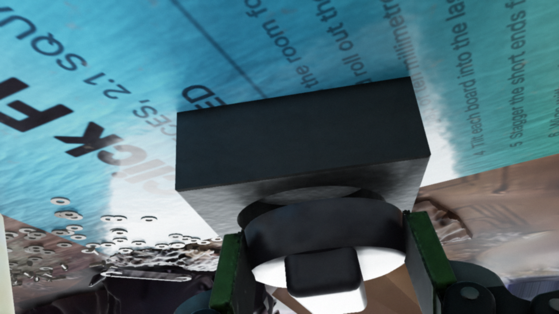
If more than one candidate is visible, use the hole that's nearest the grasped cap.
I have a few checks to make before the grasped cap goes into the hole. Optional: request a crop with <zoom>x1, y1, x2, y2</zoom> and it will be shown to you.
<zoom>220, 14, 520, 314</zoom>
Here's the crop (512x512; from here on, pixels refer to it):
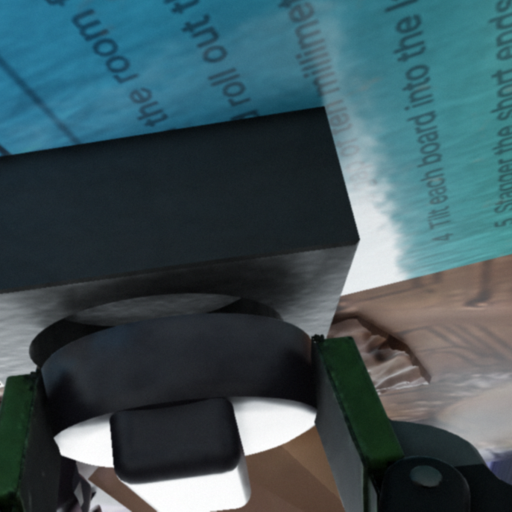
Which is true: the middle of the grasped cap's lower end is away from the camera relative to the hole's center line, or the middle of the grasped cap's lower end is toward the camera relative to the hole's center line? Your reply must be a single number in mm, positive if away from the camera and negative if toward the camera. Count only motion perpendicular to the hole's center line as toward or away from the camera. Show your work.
Leading end at [175, 363], hole at [156, 344]
Gap along the axis ≈ 8.7 mm
Pushed straight in, it lands at [170, 327]
Its miss has a component of 14.8 px toward the camera
Scale that way ≈ 1.4 px/mm
Offset = 14.8 / 1.4 = 10.6 mm
Final answer: -10.6
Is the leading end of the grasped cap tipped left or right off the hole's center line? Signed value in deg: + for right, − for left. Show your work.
Leading end at [175, 363]
30 mm back along its center line: [192, 498]
If it were straight, that would be at [193, 498]
The difference has a component of 0.2 px left
At about 4.72 px/mm, that's 0.2 / 4.72 = 0.0 mm
Its rear end leans asin(0.0 / 30) = 0° that way
Final answer: 0
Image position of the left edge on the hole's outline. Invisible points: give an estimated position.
[31, 359]
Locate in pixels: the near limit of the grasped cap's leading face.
[170, 315]
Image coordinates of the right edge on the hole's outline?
[283, 329]
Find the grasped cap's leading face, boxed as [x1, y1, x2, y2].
[40, 312, 311, 401]
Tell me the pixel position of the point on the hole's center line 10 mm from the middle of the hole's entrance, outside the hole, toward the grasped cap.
[160, 383]
